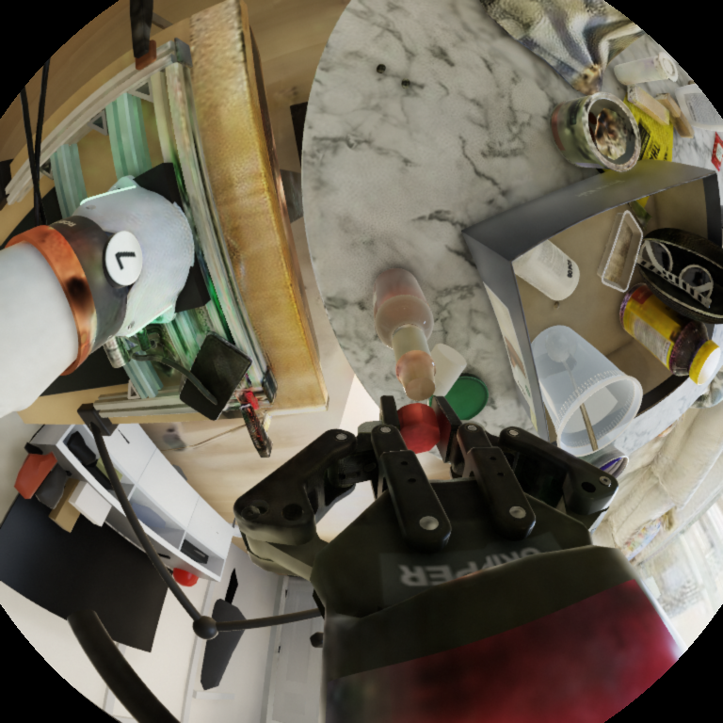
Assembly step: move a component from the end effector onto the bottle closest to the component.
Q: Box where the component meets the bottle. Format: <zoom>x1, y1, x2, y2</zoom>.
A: <zoom>360, 360, 460, 460</zoom>
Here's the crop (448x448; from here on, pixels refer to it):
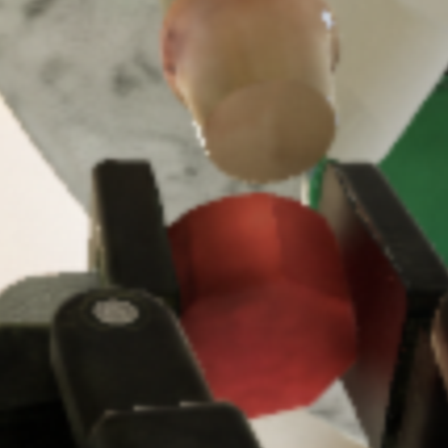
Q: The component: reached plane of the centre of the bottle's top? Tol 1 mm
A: No
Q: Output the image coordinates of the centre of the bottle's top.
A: [270, 133]
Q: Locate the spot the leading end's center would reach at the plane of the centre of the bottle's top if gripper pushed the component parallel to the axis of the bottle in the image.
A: [224, 160]
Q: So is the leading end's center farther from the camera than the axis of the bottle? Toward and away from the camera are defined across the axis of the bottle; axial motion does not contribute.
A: Yes
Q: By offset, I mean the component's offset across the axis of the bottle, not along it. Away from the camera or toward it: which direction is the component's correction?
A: Toward the camera.
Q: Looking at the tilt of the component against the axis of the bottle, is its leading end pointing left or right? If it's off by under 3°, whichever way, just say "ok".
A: ok
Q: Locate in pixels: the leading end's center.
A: [242, 267]
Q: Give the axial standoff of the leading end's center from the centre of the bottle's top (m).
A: 0.0205 m
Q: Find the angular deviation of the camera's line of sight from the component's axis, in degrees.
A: 45°
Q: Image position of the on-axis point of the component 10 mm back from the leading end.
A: [252, 327]
